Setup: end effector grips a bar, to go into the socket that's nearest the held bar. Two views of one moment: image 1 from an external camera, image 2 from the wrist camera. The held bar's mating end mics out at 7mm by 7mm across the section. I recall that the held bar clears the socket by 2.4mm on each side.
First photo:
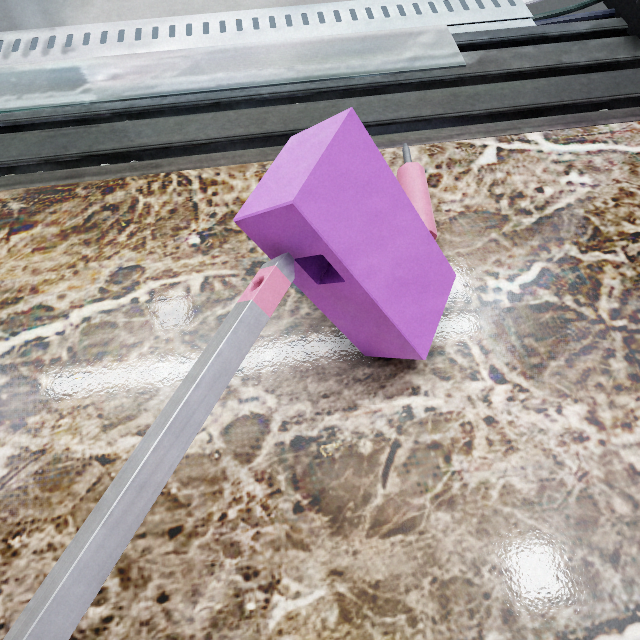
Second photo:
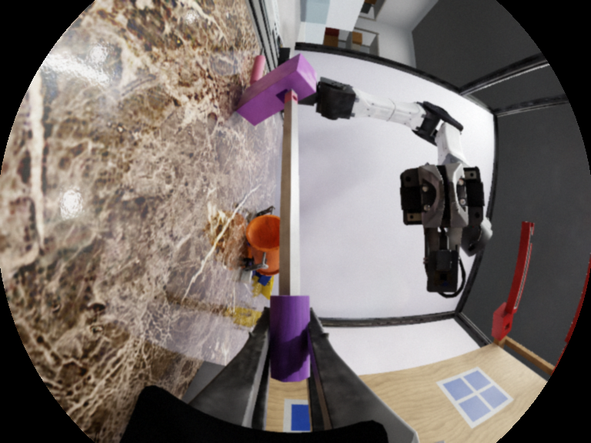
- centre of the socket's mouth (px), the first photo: (319, 270)
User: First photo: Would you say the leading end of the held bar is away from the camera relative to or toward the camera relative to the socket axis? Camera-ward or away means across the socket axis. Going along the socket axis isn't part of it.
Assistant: toward
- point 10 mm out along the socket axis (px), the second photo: (283, 103)
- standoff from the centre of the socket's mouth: 2.2 mm
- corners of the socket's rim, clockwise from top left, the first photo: (293, 258), (322, 254), (346, 281), (317, 284)
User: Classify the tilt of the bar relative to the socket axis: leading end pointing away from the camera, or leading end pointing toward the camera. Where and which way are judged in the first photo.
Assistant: away
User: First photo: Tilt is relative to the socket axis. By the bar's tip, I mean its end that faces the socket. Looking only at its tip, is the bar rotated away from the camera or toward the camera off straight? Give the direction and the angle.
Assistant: Away from the camera, 5°
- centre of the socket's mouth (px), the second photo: (285, 96)
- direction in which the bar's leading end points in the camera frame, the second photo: [0.00, -0.93, 0.36]
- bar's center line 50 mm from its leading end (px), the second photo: (290, 131)
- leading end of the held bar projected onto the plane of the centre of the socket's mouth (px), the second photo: (291, 89)
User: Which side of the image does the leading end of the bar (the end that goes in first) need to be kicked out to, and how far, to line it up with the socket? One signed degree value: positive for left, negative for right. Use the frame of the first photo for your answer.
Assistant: 2°
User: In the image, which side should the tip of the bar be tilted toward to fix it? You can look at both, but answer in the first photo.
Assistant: Left
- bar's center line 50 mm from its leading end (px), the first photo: (184, 414)
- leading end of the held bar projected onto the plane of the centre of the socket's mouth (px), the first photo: (292, 250)
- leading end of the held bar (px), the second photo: (291, 90)
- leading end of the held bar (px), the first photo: (288, 256)
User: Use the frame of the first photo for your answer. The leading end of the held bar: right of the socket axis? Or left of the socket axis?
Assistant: left
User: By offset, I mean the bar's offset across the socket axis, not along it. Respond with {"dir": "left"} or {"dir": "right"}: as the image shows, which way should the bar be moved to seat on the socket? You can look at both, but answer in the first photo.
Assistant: {"dir": "right"}
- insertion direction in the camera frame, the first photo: [0.41, -0.81, 0.41]
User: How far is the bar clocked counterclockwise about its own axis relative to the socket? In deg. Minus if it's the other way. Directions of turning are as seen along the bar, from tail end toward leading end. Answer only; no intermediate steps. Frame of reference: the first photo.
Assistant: 2
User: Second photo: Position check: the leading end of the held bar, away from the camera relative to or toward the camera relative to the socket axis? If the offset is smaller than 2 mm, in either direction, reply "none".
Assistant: toward
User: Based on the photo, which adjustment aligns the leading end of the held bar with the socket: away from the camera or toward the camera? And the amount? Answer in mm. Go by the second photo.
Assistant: away, 8.9 mm
